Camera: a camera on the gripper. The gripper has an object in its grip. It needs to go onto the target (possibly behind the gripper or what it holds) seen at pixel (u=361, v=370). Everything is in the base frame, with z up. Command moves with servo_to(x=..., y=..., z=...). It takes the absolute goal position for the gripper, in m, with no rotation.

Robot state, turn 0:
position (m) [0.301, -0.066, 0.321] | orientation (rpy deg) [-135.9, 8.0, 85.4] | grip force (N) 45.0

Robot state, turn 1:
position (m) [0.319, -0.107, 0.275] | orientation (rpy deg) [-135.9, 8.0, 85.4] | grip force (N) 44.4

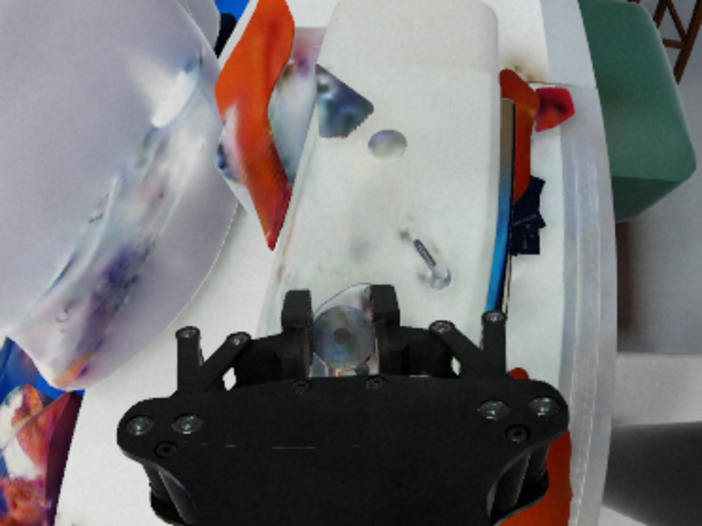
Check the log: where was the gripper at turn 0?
[0.301, -0.066, 0.321]
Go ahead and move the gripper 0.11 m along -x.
servo_to(x=0.209, y=-0.107, z=0.275)
